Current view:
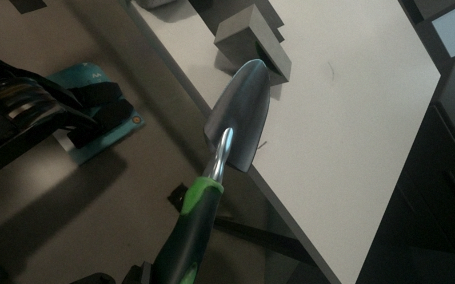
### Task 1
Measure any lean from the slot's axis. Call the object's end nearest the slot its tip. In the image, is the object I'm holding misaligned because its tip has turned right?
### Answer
Yes

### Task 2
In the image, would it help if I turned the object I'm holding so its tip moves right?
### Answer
No

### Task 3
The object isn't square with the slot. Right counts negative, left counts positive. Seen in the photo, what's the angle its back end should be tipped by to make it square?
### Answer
-11°

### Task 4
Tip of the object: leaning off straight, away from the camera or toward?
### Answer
Away
